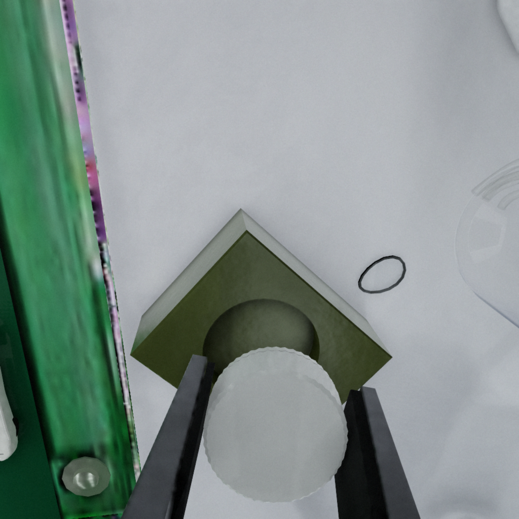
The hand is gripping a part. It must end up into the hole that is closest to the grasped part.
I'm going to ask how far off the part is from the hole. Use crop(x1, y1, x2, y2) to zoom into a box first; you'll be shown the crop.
crop(150, 209, 460, 519)
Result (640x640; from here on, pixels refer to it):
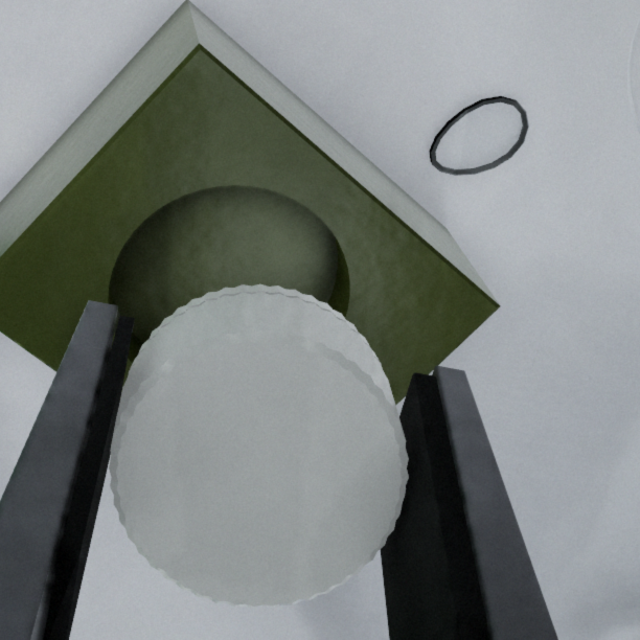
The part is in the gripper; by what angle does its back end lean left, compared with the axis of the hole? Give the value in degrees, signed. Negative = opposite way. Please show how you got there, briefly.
Leading end at (255, 410)
10 mm back along its center line: (257, 444)
If it were straight, that would be at (264, 454)
The difference has a component of 5.3 px left
At about 7.42 px/mm, that's 5.3 / 7.42 = 0.7 mm
Its back end leans asin(0.7 / 10) = 4° that way, so its leading end points right
Final answer: 4
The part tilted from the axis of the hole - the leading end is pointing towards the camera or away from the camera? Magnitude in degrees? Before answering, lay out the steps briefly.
Leading end at (255, 410)
10 mm back along its center line: (257, 444)
If it were straight, that would be at (264, 454)
The difference has a component of 10.5 px towards the camera
At about 6.23 px/mm, that's 10.5 / 6.23 = 1.7 mm
Its back end leans asin(1.7 / 10) = 10° that way, so its leading end points away from the camera
Final answer: 10° away
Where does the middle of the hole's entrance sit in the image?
(230, 297)
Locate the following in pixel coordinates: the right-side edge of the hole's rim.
(348, 273)
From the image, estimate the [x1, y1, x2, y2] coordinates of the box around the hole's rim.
[108, 185, 349, 402]
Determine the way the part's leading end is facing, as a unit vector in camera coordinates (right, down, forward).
[0.01, -0.16, 0.99]
